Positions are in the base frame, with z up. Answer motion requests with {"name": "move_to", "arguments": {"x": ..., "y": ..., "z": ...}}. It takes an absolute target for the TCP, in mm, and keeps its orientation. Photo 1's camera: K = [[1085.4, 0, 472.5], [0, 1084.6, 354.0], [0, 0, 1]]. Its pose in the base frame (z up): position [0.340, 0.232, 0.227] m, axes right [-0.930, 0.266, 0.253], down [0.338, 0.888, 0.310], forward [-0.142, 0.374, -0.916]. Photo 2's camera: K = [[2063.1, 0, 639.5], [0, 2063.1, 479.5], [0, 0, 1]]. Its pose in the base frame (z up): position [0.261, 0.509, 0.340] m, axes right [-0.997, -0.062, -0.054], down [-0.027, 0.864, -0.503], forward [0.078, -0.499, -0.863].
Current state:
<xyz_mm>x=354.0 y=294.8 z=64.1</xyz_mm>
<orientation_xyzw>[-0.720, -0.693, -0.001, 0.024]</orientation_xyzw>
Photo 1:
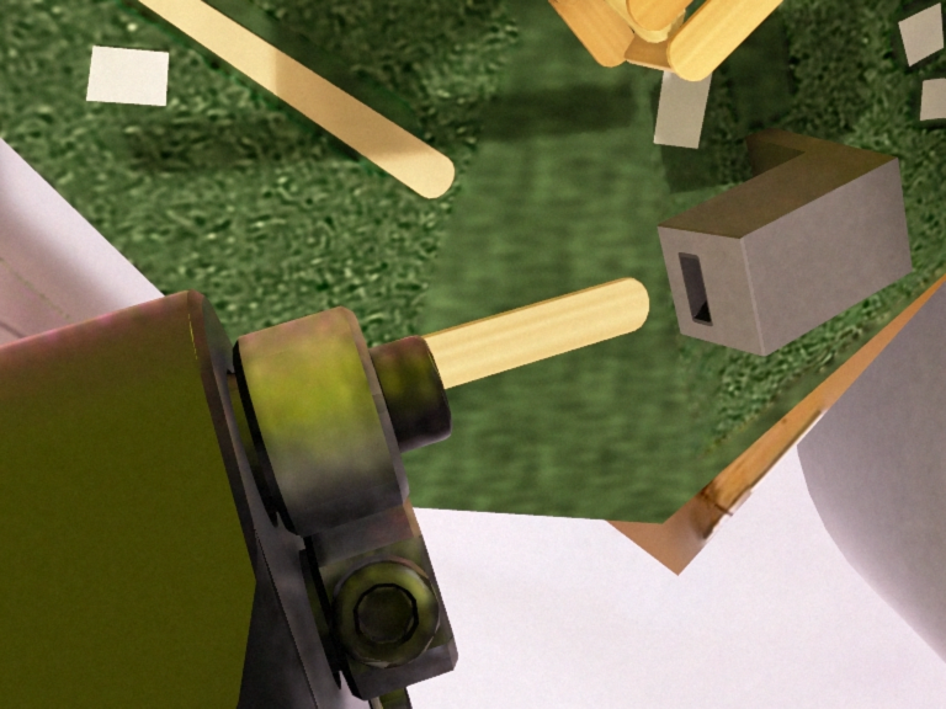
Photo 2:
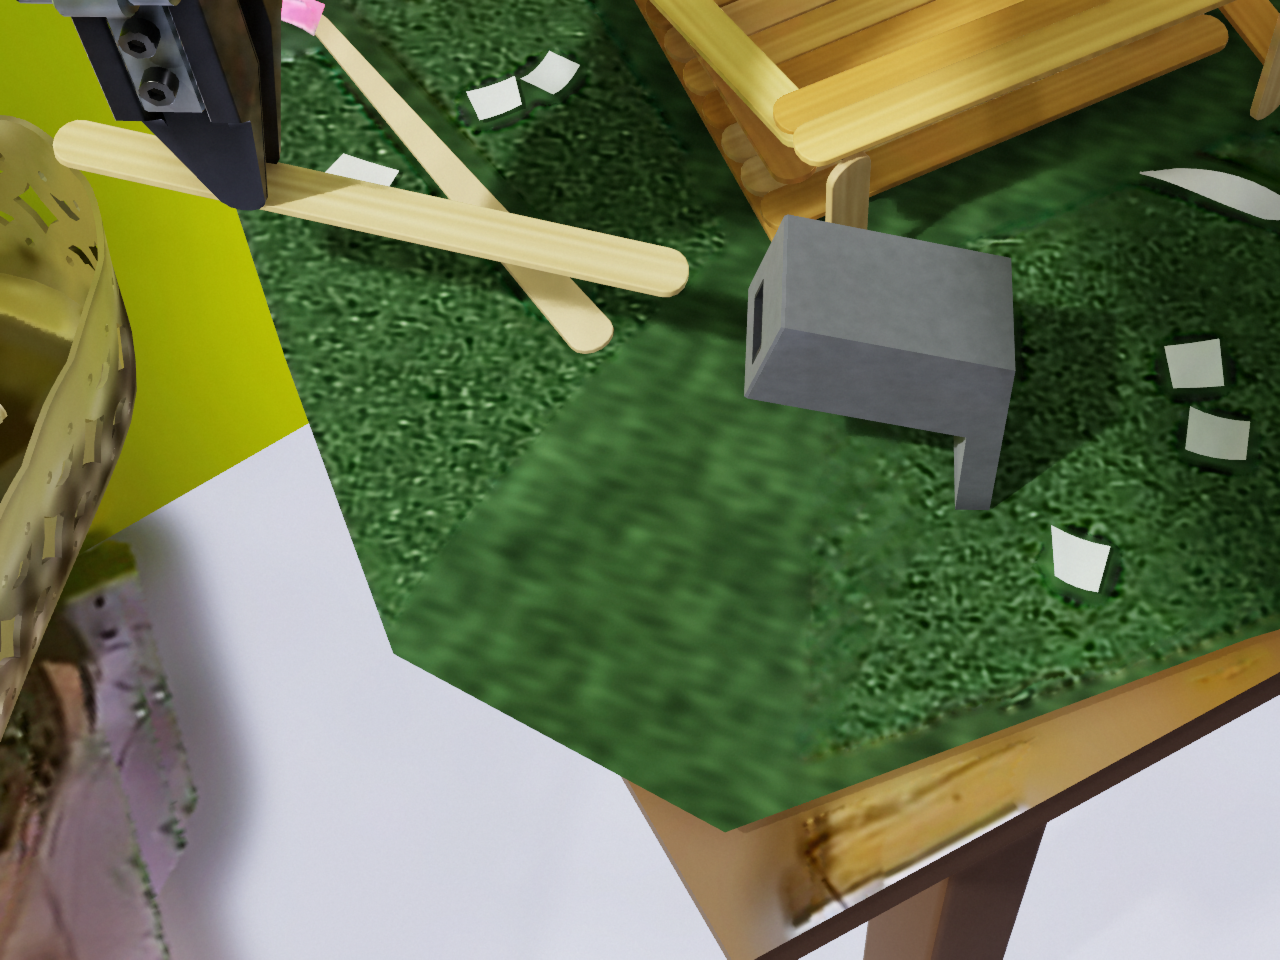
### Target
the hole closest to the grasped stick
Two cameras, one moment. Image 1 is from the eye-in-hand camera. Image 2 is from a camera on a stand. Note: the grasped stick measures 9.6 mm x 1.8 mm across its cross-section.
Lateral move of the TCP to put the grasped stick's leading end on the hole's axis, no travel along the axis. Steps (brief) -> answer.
Now at x=354.0 y=294.8 z=64.1
Move by x=0.8 y=4.3 z=-2.8
x: 354.0 + 0.8 = 354.8
y: 294.8 + 4.3 = 299.1
z: 64.1 - 2.8 = 61.3
So: {"name": "move_to", "arguments": {"x": 354.8, "y": 299.1, "z": 61.3}}
